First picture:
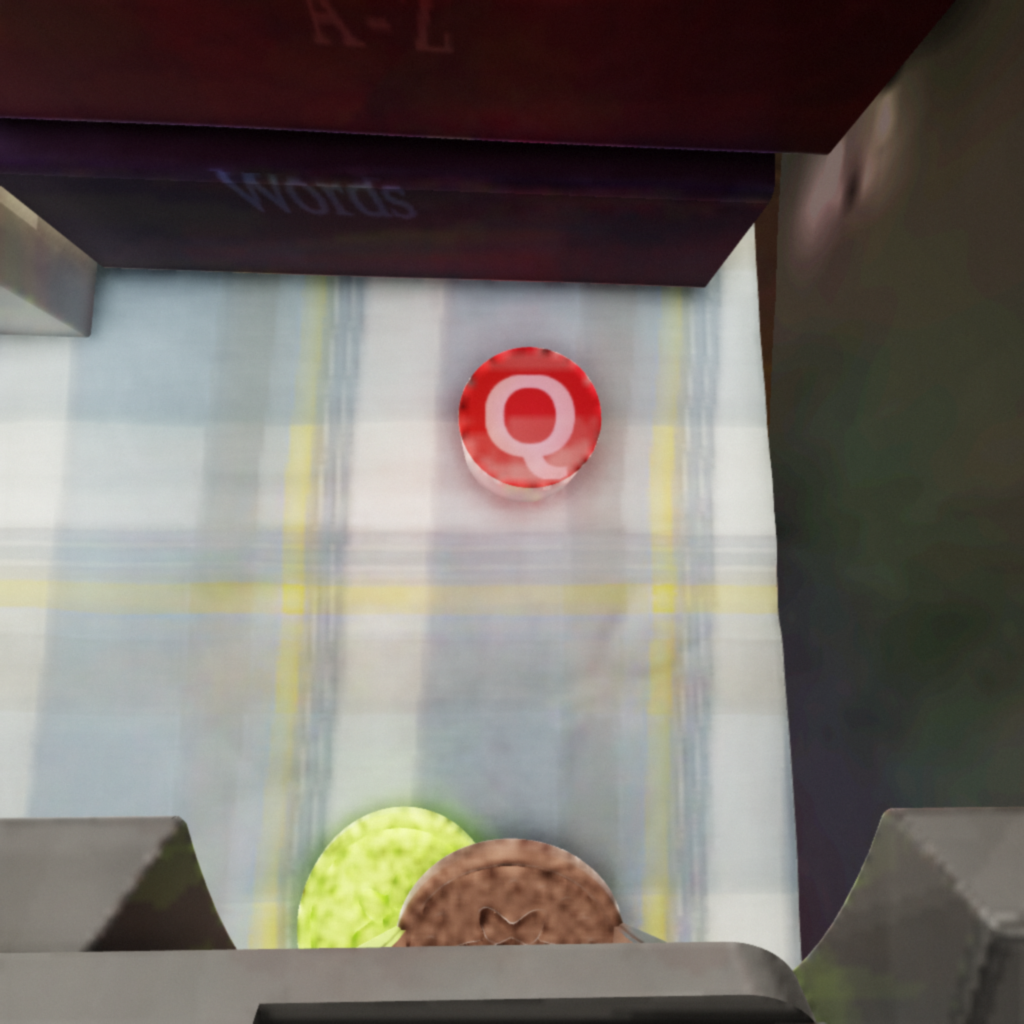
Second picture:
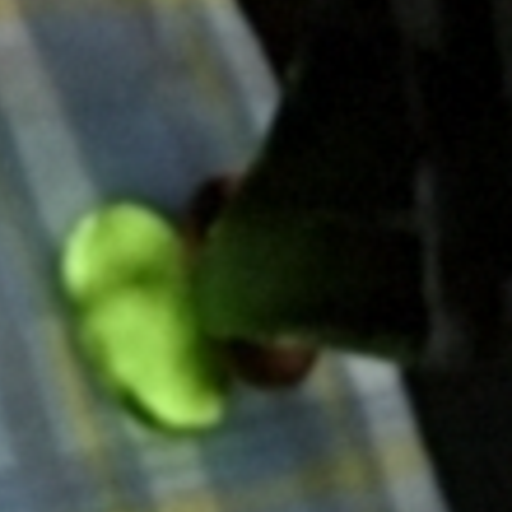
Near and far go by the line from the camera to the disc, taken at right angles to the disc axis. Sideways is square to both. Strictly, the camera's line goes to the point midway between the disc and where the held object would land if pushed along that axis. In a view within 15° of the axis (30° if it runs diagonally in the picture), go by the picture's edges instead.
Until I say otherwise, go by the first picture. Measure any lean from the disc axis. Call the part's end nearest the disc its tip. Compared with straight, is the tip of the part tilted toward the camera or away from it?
The tip is tilted 12° toward the camera.
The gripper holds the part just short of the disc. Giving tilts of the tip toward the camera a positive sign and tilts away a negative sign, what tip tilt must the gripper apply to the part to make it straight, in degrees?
-12°
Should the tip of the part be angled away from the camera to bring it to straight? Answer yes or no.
yes
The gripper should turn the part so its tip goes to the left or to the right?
So the tip goes to the right.
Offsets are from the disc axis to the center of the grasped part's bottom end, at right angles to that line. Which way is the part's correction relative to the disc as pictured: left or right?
Left
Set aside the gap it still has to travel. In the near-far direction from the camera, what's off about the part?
It's too near the camera.
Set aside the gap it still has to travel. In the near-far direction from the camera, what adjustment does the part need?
Move it farther from the camera.
